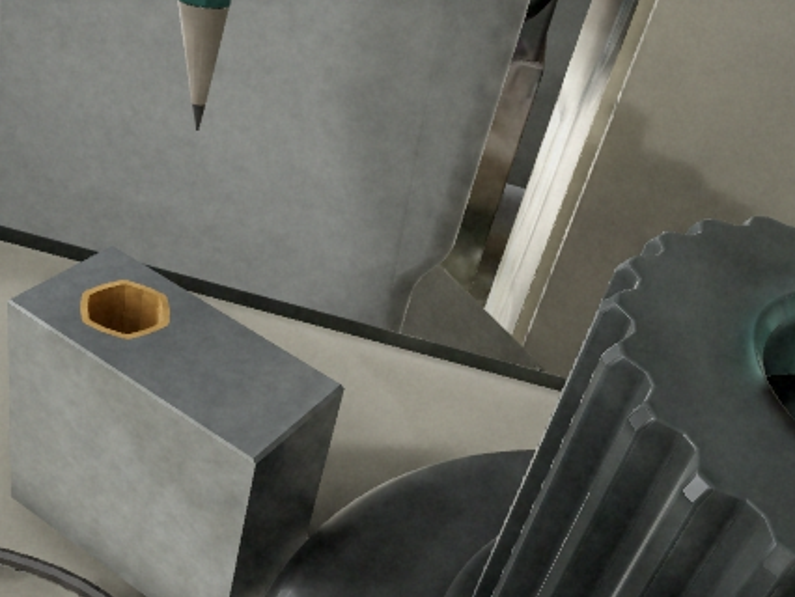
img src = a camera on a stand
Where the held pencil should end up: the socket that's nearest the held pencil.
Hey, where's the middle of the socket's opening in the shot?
x=125, y=308
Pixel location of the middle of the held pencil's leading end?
x=197, y=130
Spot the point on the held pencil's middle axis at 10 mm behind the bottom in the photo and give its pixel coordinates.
x=201, y=61
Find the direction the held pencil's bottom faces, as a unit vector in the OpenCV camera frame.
[-0.14, 0.86, 0.49]
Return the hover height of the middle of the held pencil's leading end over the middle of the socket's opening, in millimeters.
32.2
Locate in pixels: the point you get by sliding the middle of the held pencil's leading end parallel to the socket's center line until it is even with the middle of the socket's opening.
x=177, y=304
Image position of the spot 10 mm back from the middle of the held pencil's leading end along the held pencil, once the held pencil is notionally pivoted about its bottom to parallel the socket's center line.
x=204, y=66
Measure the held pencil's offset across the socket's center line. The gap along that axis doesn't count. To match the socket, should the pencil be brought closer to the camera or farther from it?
Closer
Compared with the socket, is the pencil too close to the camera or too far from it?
Too far
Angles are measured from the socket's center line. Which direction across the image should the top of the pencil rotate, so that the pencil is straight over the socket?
Right
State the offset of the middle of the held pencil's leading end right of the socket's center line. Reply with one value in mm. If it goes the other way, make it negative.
8.1
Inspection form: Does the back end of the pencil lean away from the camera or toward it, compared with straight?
The back end leans 10° away from the camera.
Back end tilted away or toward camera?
away
